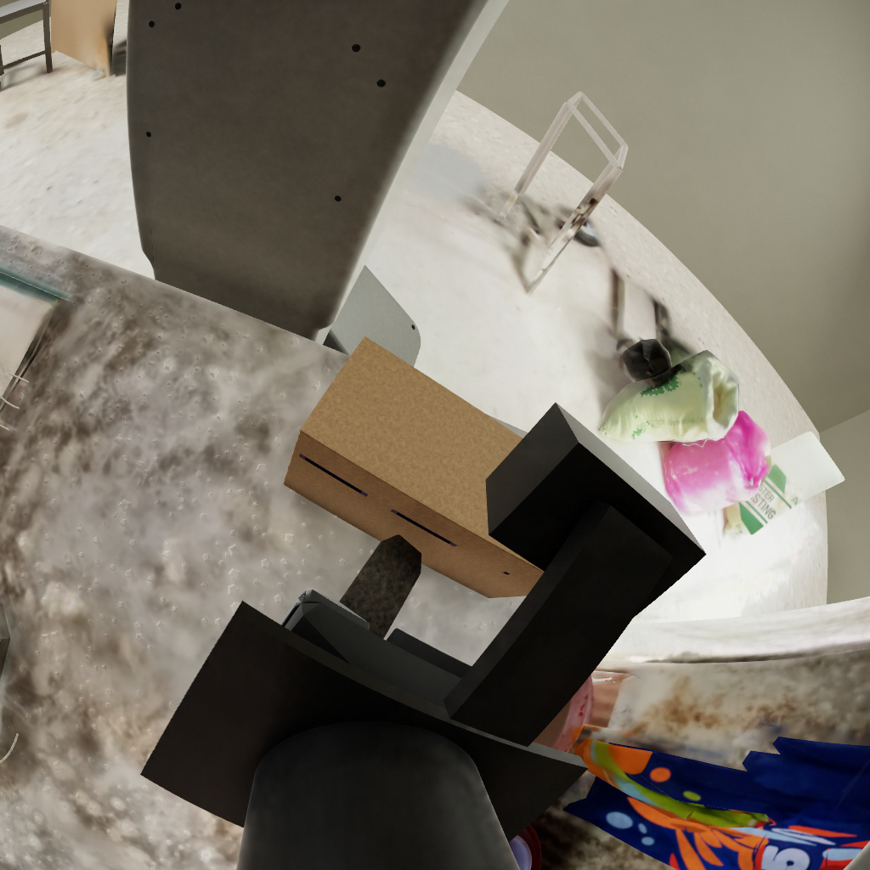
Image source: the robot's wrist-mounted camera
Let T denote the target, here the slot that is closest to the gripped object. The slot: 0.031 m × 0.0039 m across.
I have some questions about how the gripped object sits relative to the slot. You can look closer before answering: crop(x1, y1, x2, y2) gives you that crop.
crop(330, 500, 520, 690)
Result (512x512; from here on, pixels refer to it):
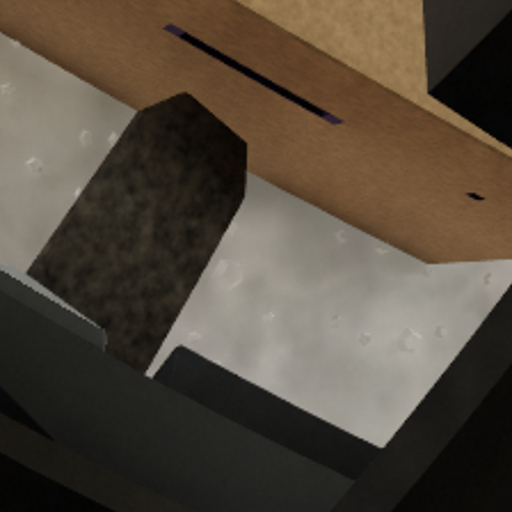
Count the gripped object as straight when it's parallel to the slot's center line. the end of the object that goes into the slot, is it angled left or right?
right
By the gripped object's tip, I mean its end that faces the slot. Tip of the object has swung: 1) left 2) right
2
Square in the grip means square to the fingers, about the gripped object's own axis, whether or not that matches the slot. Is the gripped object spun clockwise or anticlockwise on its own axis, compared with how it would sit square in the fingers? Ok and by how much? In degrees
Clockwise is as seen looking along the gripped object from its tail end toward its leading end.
17 deg clockwise
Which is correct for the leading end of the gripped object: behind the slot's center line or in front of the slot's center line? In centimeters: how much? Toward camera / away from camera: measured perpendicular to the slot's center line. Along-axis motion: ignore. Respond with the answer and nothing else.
0.1 cm in front
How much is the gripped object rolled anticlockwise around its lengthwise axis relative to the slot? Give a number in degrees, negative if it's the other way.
-19
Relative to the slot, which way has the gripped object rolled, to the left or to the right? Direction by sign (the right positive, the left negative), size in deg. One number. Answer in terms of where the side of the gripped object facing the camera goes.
19
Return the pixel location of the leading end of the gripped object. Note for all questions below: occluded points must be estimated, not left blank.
[215, 118]
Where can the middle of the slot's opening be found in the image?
[254, 76]
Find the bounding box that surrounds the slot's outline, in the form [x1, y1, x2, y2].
[178, 32, 330, 117]
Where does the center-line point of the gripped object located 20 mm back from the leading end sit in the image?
[157, 212]
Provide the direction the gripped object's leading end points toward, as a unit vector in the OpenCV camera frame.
[0.48, -0.73, 0.48]
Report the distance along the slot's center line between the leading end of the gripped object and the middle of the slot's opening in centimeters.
1.0 cm
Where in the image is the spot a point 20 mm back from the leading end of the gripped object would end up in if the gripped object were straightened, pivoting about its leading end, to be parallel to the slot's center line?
[168, 218]
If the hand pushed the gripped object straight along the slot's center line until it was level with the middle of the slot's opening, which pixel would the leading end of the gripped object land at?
[238, 67]
